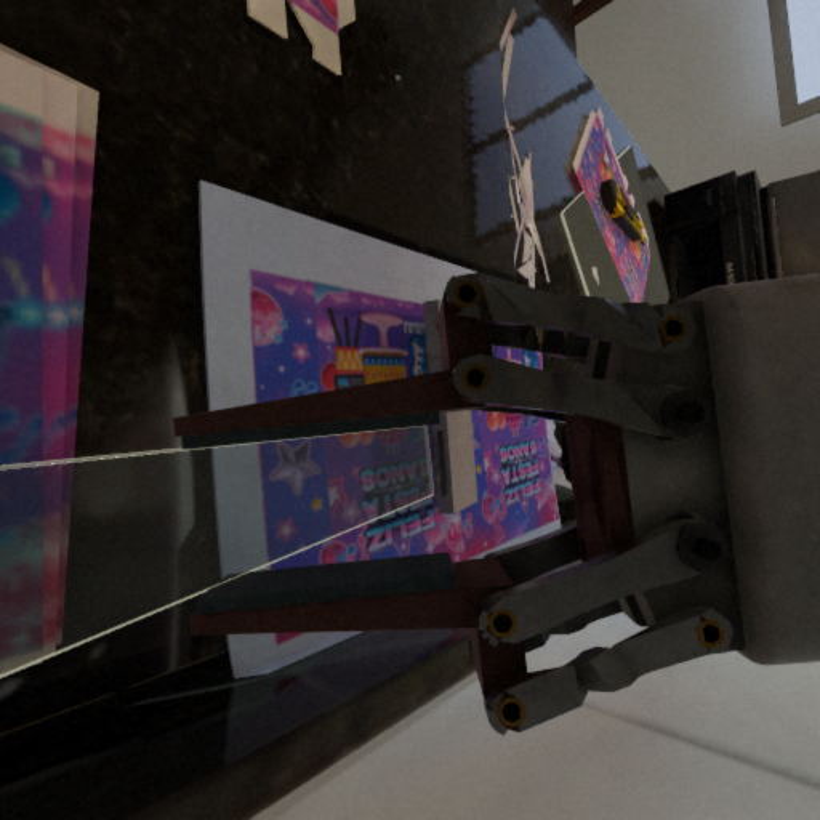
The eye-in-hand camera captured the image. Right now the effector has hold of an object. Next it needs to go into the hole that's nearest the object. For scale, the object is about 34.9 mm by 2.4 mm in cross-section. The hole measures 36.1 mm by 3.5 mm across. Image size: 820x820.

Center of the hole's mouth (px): (442,463)
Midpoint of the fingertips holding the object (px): (208,516)
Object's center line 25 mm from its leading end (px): (404,465)
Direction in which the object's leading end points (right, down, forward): [0.46, -0.02, 0.89]
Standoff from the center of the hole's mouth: 21.9 mm
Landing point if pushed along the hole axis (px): (446,455)
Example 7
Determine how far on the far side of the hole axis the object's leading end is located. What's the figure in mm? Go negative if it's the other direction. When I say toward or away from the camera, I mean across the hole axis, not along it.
-3.5
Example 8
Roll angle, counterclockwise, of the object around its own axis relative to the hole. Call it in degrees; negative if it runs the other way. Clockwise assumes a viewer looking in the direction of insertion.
1.7
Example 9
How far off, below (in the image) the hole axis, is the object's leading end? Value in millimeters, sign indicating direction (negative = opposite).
-3.7
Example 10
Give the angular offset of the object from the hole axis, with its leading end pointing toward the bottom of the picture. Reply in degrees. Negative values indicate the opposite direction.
-0.6
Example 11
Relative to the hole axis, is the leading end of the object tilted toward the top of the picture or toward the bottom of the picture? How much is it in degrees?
0.6° up
